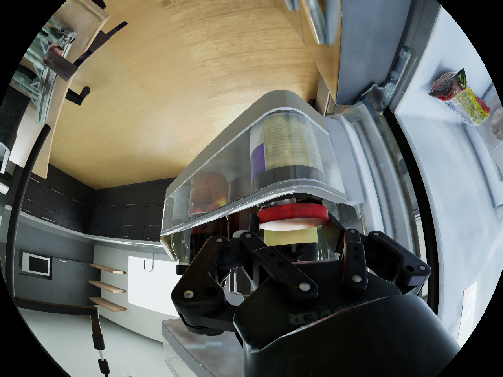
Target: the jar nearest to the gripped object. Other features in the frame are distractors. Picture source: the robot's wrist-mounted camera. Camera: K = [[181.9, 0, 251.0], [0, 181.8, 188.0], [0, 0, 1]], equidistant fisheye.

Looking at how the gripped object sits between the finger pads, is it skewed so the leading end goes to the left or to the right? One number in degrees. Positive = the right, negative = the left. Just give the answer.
0
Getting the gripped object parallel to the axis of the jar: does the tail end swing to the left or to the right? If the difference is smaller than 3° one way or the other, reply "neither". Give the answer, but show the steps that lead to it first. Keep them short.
Leading end at [291, 213]
10 mm back along its center line: [292, 224]
If it were straight, that would be at [292, 224]
The difference has a component of 0.2 px to the left
At about 1.13 px/mm, that's 0.2 / 1.13 = 0.2 mm
Its tail end leans asin(0.2 / 10) = 1° that way, so its leading end points to the right
=> neither
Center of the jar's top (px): [291, 209]
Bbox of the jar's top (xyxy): [258, 198, 322, 216]
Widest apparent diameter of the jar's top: 64 px
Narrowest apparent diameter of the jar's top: 17 px
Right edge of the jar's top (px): [323, 205]
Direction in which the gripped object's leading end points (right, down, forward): [-0.01, -0.93, 0.37]
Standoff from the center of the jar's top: 3.1 mm
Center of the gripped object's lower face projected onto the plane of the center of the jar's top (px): [291, 210]
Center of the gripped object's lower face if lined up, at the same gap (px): [291, 212]
